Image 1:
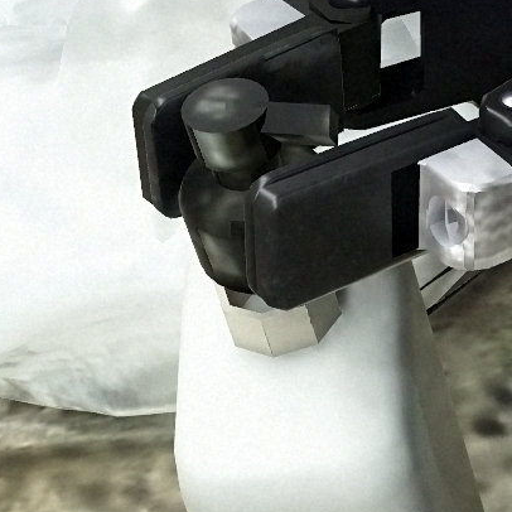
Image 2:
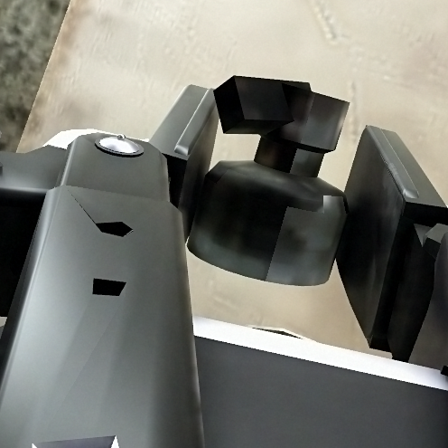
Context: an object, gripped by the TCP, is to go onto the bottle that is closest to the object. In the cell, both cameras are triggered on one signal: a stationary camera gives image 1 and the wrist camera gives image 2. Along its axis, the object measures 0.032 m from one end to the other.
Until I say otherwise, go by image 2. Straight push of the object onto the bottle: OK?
No. Shift the object 9 mm right. Then guide it straight on.
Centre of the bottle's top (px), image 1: (270, 277)
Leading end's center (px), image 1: (275, 247)
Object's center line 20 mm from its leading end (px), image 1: (241, 155)
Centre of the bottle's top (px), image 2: (286, 347)
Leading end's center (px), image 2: (257, 263)
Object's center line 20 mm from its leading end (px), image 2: (291, 151)
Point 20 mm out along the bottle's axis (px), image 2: (318, 240)
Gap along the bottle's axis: 13 mm
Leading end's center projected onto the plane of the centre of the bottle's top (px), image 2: (237, 333)
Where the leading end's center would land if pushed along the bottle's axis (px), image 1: (294, 305)
